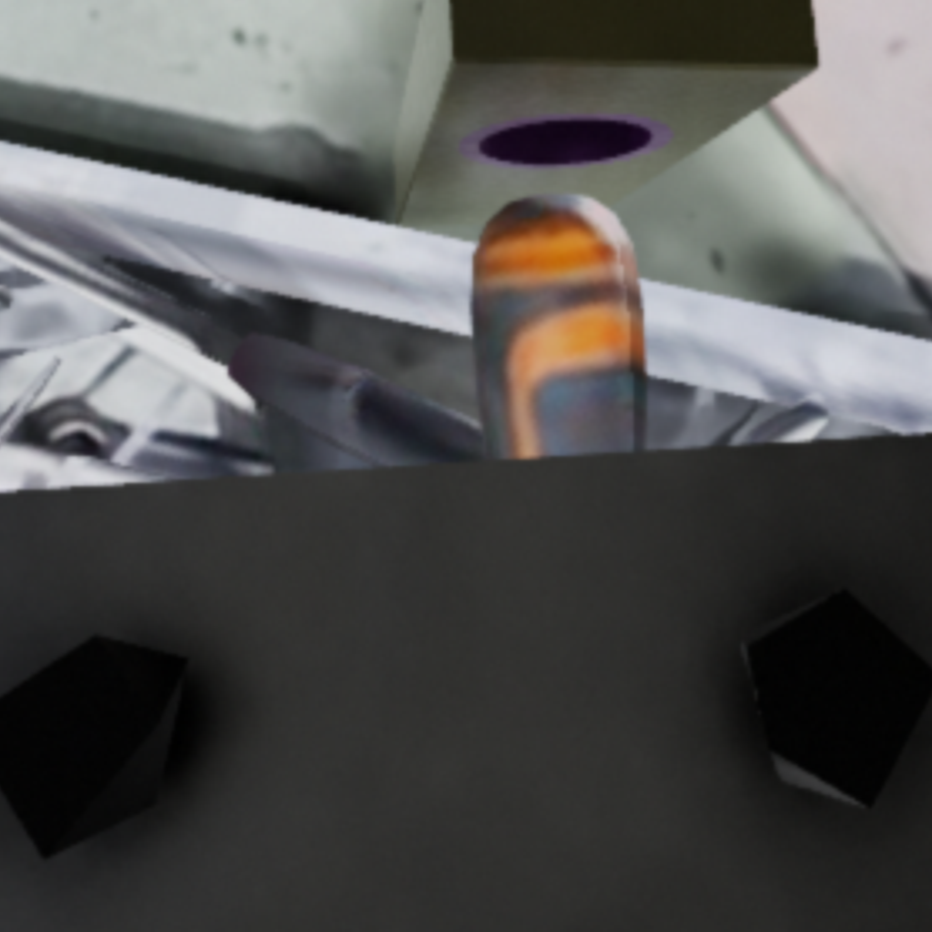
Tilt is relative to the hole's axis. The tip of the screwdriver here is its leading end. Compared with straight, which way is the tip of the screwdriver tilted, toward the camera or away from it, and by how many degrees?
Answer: Toward the camera, 7°
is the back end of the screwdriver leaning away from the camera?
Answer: yes
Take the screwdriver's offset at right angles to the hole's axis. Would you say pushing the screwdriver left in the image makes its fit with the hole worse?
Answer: Yes
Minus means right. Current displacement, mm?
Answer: 3 mm
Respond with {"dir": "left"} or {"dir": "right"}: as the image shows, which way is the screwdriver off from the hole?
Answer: {"dir": "left"}
